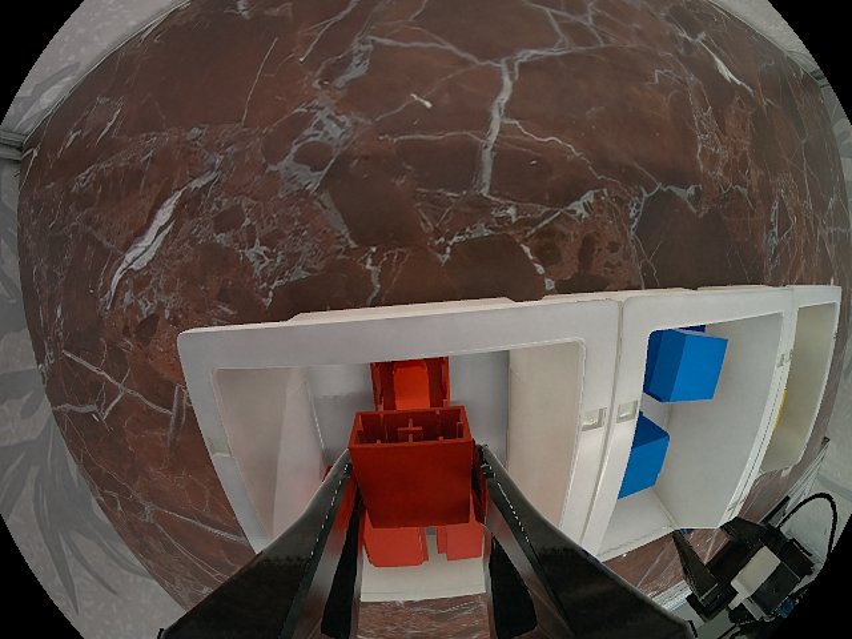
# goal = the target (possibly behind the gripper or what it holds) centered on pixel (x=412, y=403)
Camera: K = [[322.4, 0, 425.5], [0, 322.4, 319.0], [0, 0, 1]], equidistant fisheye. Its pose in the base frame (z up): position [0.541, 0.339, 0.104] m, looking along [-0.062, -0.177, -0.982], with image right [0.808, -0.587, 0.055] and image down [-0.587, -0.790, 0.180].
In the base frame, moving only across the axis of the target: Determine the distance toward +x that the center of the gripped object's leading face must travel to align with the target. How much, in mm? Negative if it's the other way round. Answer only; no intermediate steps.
1.4
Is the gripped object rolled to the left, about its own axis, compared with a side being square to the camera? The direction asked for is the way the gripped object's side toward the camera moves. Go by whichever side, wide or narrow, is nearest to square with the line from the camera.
yes
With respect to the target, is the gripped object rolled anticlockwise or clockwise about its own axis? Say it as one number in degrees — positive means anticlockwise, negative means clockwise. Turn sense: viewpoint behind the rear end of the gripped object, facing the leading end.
1
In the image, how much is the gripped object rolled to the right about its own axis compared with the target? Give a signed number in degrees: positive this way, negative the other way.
-1
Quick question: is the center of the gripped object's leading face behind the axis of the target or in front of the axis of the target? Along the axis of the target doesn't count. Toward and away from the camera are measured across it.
behind
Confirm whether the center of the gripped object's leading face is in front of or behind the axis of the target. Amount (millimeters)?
2.7 mm behind
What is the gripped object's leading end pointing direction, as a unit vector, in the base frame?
[0.12, 0.13, -0.98]
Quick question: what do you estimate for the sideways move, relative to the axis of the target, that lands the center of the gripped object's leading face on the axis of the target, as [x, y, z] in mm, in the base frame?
[1.4, 2.3, 0.0]
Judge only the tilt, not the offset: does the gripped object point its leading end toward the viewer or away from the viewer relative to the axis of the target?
toward
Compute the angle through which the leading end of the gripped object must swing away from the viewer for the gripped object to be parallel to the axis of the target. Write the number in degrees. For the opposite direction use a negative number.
10
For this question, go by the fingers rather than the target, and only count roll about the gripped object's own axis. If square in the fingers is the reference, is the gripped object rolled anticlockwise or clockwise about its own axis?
anticlockwise
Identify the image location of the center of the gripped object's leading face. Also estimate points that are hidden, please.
(415, 455)
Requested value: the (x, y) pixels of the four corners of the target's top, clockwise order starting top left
(367, 350), (448, 345), (452, 447), (380, 452)
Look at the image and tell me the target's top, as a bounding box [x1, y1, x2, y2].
[367, 345, 452, 452]
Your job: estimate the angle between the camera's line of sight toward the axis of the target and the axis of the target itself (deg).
25
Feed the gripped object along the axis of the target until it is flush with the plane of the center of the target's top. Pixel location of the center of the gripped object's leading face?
(413, 408)
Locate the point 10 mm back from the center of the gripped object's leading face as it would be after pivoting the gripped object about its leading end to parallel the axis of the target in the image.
(415, 474)
